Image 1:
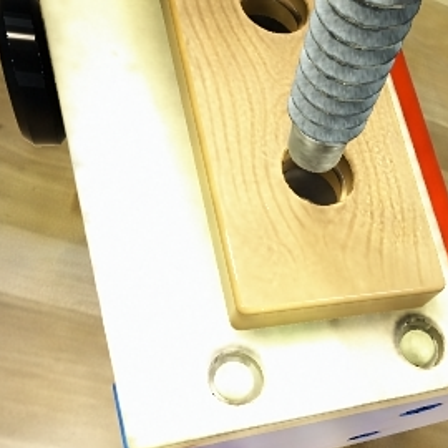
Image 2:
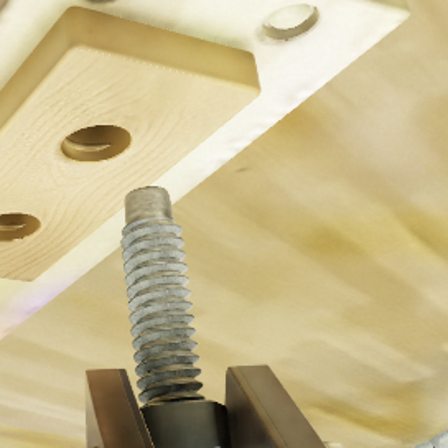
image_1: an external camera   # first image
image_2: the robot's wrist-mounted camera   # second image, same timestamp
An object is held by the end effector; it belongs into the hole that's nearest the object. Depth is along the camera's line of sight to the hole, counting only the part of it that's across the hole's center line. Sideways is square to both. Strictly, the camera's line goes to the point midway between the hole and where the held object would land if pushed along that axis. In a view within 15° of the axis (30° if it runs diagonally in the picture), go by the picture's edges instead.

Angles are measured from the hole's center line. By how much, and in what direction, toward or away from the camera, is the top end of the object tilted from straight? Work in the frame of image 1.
2° away from the camera
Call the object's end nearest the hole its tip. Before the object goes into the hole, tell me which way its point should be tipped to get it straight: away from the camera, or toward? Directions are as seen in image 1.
Away
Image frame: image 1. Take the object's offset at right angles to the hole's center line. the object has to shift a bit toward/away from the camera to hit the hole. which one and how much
away, 7.7 mm
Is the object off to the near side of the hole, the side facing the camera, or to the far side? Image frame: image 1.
near
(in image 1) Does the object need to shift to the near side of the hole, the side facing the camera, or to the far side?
far
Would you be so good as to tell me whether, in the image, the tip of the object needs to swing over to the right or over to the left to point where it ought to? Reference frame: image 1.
It needs to swing 3° over to the left.
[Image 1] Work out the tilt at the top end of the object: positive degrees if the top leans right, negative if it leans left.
-3°
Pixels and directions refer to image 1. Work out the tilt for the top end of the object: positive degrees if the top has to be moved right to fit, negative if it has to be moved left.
+3°
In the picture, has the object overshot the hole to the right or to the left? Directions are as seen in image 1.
It has overshot to the left.
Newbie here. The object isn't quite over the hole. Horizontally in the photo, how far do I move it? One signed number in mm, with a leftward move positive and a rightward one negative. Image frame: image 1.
-2.1 mm
